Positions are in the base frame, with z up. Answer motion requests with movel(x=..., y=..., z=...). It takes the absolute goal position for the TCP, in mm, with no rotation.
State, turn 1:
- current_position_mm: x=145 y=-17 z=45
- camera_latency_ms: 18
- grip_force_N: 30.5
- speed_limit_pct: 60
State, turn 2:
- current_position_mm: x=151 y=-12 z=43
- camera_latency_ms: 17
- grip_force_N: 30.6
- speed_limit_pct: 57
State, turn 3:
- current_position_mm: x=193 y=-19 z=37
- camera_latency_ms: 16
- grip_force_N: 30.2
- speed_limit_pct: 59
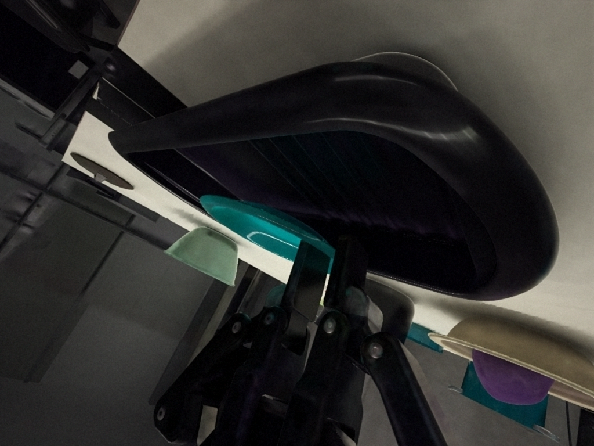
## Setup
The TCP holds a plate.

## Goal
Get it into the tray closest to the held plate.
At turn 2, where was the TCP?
x=151 y=-12 z=43
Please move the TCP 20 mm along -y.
movel(x=193, y=-39, z=37)
